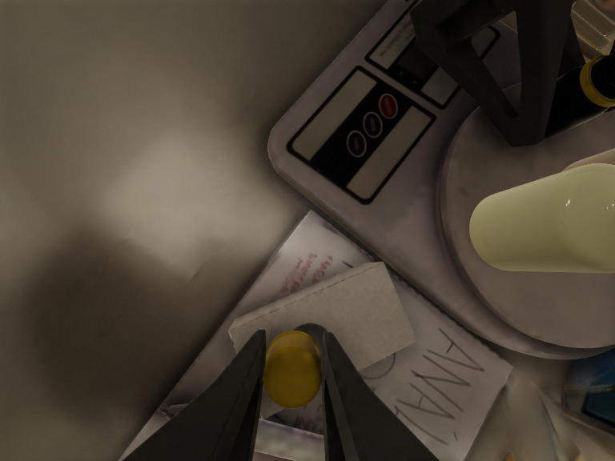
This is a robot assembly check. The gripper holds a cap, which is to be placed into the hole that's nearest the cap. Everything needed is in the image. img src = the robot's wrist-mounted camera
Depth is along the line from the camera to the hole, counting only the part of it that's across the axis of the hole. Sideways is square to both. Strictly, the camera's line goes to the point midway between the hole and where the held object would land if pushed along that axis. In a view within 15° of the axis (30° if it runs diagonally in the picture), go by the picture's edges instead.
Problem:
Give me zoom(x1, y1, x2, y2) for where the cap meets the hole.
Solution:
zoom(240, 290, 380, 430)
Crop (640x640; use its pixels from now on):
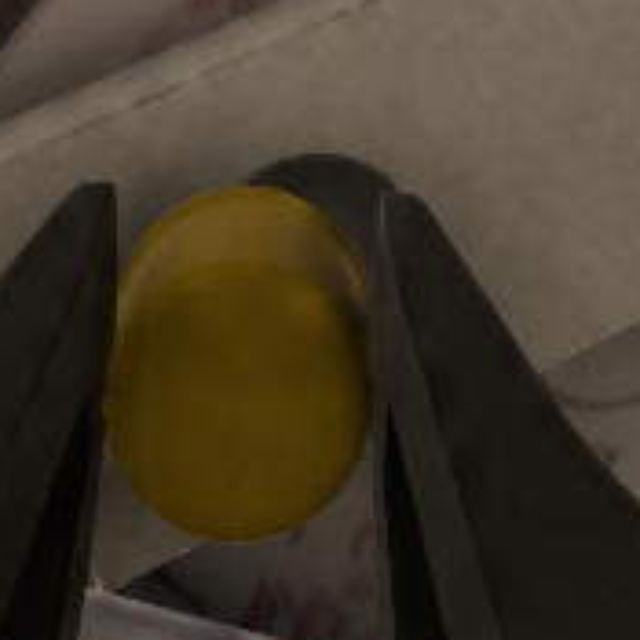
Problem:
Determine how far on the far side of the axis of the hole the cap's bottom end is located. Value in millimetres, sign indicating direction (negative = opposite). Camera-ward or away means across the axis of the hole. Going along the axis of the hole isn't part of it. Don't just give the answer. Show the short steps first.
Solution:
Leading end at x=244, y=318, hole at x=316, y=278
Gap along the axis ≈ 13.6 mm
Pushed straight in, it lands at x=231, y=274
Its miss has a component of 40.7 px toward the camera
Scale that way ≈ 10.79 px/mm
Offset = 40.7 / 10.79 = 3.8 mm
Final answer: -3.8
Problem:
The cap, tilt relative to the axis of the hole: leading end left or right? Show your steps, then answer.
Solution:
Leading end at x=244, y=318
10 mm back along its center line: x=241, y=360
If it were straight, that would be at x=256, y=358
The difference has a component of 14.4 px left
At about 13.33 px/mm, that's 14.4 / 13.33 = 1.1 mm
Its back end leans asin(1.1 / 10) = 6° that way, so its leading end points right
Final answer: right
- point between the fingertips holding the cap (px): x=246, y=247
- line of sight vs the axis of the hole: 17 deg
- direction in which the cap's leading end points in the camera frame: [-0.02, 0.12, 0.99]
